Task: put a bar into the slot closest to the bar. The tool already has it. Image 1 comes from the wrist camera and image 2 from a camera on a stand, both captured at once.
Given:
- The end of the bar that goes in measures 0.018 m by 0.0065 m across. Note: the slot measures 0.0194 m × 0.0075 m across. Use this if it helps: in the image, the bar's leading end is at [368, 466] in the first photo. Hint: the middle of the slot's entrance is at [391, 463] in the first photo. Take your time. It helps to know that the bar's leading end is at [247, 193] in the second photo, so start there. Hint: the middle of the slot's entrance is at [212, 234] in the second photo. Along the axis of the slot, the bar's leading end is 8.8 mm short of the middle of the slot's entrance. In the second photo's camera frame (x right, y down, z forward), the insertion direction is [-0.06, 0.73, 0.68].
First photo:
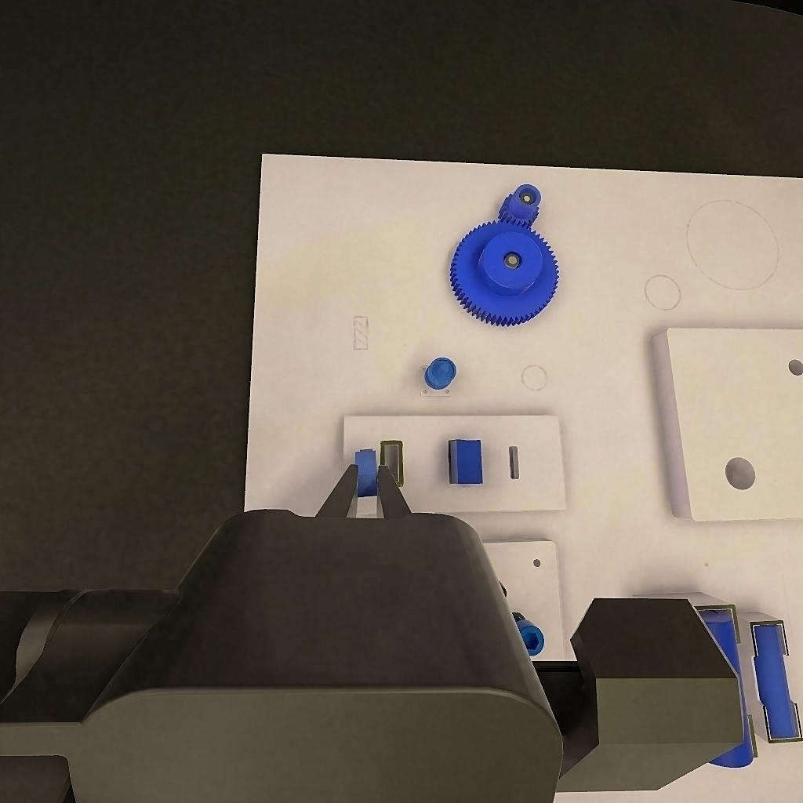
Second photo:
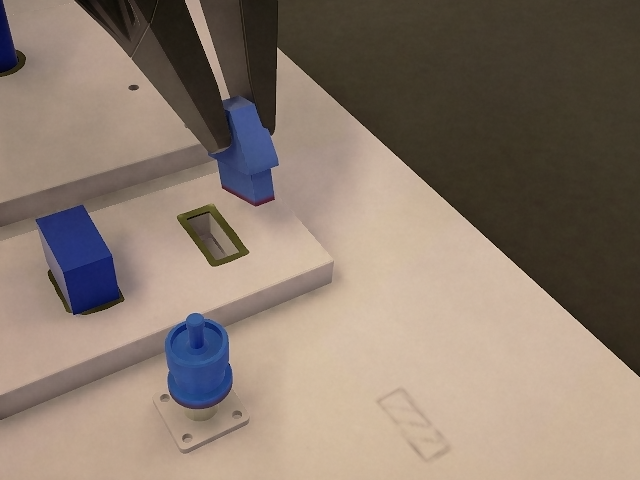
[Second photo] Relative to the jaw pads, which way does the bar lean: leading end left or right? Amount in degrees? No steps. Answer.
0°
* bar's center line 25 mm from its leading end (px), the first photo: [366, 484]
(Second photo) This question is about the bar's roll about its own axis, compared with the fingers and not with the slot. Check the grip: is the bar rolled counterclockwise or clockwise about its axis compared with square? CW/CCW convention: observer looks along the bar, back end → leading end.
counterclockwise
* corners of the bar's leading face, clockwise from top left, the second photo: [221, 188], [240, 181], [275, 199], [255, 207]
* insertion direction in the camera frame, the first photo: [-0.07, 0.17, 0.98]
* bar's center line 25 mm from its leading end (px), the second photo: [235, 107]
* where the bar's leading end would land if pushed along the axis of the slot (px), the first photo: [368, 467]
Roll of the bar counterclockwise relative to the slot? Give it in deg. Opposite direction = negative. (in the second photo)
+6
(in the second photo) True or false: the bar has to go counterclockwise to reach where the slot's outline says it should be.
False.
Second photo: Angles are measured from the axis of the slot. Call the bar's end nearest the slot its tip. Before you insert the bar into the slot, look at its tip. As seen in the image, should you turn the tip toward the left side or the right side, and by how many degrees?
The left side, 6 degrees
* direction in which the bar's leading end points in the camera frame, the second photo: [0.08, 0.88, 0.47]
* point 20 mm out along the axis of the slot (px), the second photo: [209, 178]
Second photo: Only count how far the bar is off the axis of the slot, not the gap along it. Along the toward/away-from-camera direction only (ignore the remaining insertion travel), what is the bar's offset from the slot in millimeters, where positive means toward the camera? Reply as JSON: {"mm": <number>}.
{"mm": -7}
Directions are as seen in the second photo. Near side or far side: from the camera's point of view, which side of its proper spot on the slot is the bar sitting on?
Far side
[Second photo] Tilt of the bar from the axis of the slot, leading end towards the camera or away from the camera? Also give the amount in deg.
towards, 16°
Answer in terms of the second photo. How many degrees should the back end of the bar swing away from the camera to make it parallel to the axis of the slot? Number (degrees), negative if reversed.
-16
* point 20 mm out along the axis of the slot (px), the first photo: [394, 462]
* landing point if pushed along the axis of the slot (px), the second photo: [247, 217]
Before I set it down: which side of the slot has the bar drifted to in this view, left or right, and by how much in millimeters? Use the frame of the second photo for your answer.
Right, 10 millimeters
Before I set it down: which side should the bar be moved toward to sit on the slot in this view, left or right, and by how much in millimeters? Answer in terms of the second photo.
Left, 10 millimeters
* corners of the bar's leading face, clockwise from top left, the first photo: [359, 449], [372, 448], [376, 483], [363, 485]
